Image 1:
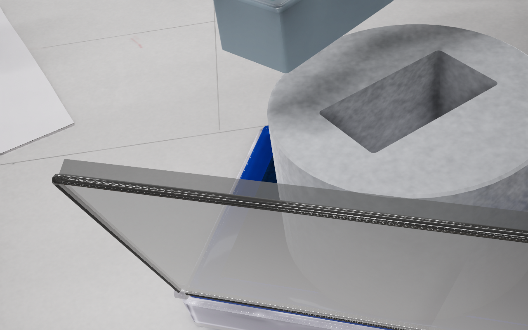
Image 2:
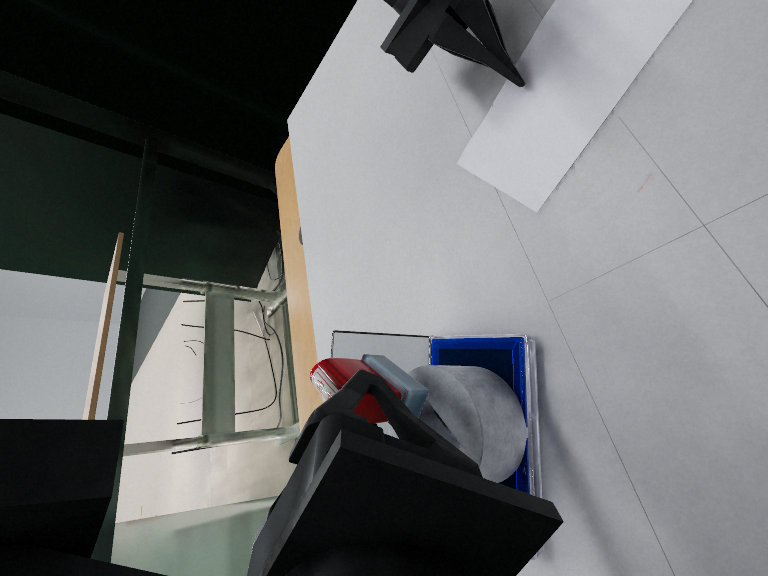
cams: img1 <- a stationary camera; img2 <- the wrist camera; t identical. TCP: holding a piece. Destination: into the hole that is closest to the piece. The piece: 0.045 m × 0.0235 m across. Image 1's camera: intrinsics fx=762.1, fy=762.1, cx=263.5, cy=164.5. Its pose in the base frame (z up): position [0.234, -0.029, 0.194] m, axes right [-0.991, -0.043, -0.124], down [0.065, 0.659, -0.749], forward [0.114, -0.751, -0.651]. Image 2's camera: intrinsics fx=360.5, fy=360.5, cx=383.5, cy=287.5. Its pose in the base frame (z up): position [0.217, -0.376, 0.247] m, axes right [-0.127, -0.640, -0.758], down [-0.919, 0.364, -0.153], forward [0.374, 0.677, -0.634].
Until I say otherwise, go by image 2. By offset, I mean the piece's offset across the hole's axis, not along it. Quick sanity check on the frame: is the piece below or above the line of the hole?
Above

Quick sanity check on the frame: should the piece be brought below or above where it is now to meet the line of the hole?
Below

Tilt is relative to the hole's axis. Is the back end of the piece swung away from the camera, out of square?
No

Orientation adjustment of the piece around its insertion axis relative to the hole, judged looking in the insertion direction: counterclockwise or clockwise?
clockwise

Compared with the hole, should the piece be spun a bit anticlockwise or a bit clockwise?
clockwise

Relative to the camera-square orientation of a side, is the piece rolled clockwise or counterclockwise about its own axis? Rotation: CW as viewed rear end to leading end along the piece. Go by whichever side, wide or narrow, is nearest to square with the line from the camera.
clockwise

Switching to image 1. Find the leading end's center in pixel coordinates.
(309,24)

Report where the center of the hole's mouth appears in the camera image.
(408,97)

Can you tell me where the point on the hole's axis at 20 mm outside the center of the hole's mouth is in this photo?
(408,37)

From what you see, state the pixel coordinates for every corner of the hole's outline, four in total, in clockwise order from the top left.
(317,112), (438,49), (499,83), (373,154)

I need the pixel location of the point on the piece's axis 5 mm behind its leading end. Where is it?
(308,7)

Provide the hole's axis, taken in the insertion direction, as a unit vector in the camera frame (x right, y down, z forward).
[0.12, 0.75, 0.65]

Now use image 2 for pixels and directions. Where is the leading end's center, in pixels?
(398,388)

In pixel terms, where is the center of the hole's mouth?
(429,428)

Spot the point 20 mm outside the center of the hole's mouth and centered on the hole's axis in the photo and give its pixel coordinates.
(407,432)

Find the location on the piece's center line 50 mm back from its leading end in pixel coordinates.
(332,389)

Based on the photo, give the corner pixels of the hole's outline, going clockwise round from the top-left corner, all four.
(418,389), (461,445), (441,473), (402,414)

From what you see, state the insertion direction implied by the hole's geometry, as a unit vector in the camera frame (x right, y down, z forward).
[0.76, 0.15, 0.63]

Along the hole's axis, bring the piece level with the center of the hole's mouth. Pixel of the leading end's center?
(425,387)

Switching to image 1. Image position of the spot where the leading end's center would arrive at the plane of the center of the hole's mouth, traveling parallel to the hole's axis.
(317,99)

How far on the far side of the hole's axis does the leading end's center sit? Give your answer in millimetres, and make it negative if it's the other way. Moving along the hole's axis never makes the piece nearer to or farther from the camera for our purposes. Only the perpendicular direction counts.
2.0

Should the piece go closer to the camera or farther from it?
Closer
